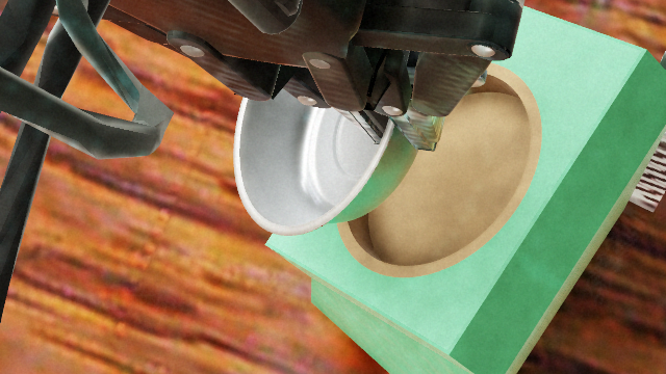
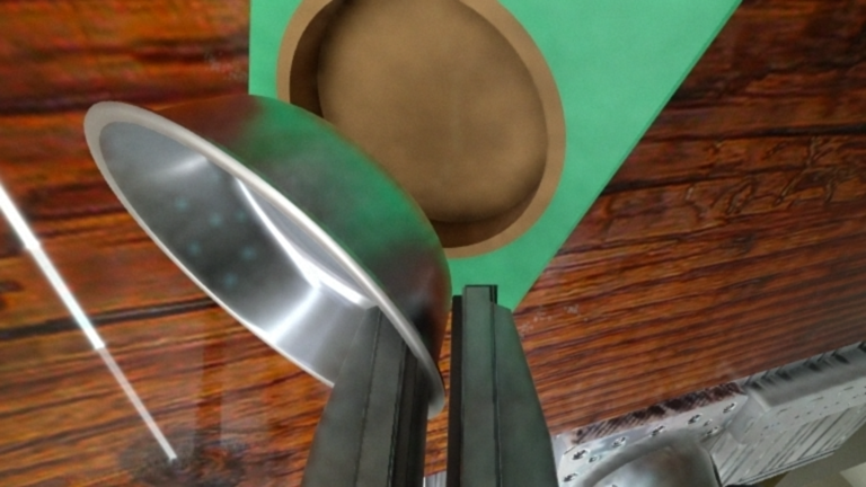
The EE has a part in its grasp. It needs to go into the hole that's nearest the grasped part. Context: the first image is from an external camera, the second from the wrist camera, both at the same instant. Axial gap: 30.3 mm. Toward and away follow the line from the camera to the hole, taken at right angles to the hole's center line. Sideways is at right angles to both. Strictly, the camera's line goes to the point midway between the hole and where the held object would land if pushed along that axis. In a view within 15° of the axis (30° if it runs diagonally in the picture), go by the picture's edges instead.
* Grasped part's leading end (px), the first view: (369, 129)
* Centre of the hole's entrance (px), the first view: (434, 166)
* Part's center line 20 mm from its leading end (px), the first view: (317, 109)
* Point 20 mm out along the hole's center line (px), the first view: (398, 135)
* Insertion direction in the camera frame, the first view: [0.58, 0.46, 0.68]
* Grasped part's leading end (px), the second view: (337, 215)
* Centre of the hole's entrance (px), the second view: (408, 137)
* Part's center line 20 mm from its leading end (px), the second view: (268, 286)
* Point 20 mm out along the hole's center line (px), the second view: (370, 178)
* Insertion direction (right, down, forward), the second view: [0.37, -0.59, 0.71]
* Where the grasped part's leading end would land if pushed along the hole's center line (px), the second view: (399, 149)
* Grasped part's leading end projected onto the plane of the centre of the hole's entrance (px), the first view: (424, 176)
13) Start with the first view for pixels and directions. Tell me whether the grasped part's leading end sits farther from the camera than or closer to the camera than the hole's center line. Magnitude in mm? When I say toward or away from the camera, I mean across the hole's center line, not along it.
Farther, 0.5 mm
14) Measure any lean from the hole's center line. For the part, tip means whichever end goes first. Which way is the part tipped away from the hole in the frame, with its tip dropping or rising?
rising
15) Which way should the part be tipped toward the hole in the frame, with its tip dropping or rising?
dropping
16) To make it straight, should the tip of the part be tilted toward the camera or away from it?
The tip should be tilted 4° away from the camera.
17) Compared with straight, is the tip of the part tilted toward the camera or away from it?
The tip is tilted 4° toward the camera.
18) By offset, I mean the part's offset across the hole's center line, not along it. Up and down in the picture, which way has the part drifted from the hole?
Down
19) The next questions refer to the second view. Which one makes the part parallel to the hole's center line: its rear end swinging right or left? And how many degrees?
Right, 1°
